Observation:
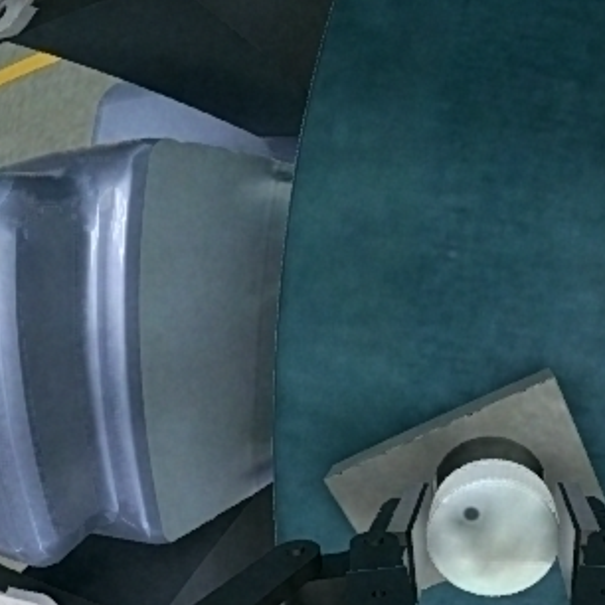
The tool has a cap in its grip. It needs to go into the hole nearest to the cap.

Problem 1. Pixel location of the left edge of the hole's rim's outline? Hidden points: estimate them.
(433, 491)
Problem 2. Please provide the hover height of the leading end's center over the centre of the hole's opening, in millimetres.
21
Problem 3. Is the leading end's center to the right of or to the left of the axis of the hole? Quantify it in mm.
1 mm right
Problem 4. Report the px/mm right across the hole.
2.7
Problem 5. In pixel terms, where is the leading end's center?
(493, 516)
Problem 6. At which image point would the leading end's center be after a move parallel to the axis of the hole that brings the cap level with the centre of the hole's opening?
(491, 488)
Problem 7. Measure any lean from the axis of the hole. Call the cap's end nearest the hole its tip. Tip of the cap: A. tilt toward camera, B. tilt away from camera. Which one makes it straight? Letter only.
A
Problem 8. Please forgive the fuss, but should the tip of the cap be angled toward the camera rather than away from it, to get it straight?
Yes
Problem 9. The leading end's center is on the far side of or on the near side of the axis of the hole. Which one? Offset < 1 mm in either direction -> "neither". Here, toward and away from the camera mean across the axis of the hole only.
neither
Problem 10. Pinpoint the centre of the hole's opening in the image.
(490, 489)
